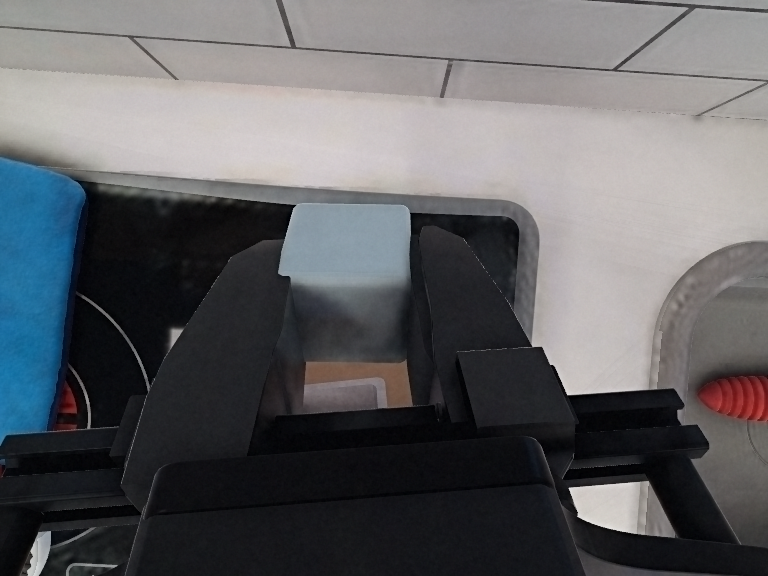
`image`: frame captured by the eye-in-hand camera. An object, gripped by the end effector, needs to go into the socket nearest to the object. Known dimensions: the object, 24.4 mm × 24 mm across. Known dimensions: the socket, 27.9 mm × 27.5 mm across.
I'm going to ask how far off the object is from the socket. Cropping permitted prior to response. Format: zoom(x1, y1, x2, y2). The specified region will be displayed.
zoom(210, 180, 580, 550)
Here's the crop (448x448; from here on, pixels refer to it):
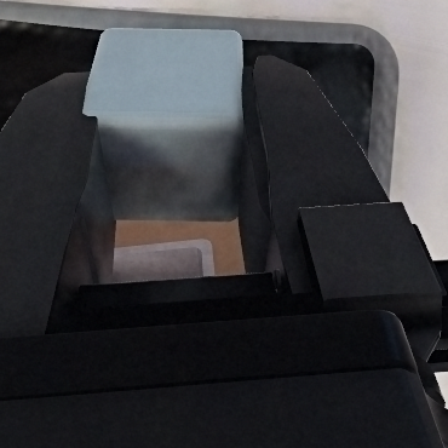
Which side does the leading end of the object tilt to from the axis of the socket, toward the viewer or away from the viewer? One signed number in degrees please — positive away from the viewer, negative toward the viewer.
12
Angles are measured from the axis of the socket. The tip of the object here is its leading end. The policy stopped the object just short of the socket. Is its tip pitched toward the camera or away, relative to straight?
Its tip is pitched away from the camera.
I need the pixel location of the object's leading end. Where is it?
(172, 172)
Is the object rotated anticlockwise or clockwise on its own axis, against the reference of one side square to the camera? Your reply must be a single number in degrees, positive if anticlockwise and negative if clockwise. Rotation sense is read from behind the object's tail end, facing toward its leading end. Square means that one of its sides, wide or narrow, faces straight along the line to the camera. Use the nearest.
-7
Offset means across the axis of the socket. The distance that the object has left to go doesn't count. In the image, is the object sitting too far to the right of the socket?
Yes
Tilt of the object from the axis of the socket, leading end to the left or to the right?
left
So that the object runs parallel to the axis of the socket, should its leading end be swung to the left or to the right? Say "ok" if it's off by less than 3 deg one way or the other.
ok
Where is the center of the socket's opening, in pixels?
(139, 298)
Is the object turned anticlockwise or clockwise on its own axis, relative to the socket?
clockwise
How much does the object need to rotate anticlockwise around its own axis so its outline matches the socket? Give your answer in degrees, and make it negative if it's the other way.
5
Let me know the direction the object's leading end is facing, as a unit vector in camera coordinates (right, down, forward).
[0.00, 0.72, 0.69]
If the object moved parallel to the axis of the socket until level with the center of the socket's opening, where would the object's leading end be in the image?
(189, 291)
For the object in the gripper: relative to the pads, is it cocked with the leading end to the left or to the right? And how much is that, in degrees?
0 deg
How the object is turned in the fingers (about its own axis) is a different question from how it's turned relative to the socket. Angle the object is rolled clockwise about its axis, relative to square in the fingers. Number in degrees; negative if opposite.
6
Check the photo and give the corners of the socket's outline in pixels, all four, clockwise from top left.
(81, 258), (201, 246), (208, 345), (64, 360)
